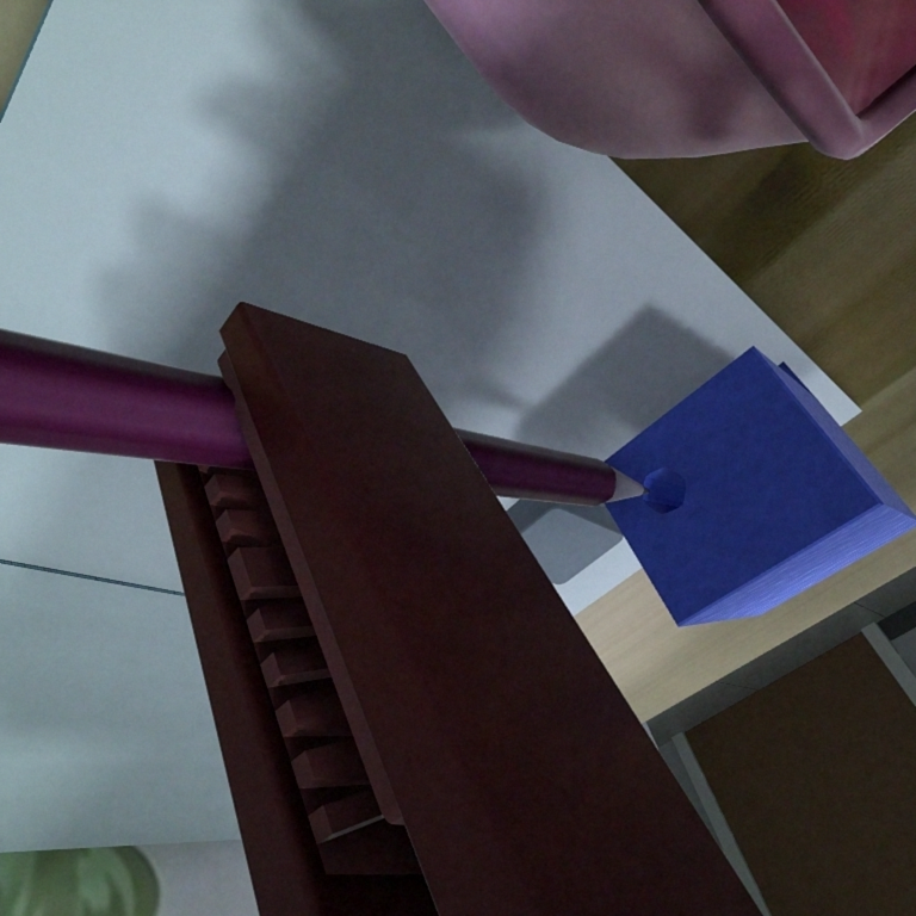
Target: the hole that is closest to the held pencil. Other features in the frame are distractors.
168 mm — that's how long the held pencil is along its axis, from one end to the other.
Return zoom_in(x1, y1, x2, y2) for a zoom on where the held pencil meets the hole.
zoom_in(590, 440, 740, 590)
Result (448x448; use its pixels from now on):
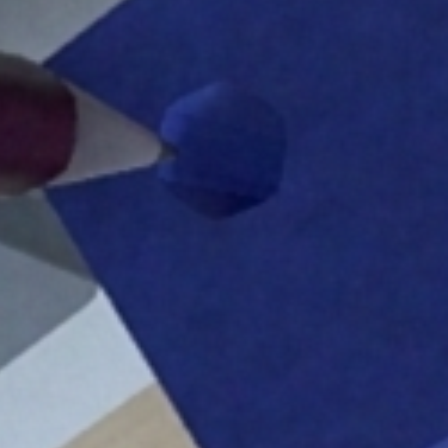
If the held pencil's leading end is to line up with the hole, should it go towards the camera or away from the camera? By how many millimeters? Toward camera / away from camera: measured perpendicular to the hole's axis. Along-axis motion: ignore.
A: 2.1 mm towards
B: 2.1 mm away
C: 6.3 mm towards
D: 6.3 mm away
A
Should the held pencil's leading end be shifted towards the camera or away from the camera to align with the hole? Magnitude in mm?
2.1 mm towards
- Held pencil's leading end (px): (172, 152)
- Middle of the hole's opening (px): (220, 150)
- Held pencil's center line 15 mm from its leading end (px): (67, 135)
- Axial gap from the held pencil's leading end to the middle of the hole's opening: 2.6 mm
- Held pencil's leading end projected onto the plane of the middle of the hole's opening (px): (188, 156)
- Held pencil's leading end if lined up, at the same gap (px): (205, 146)
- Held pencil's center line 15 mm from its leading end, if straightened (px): (68, 129)
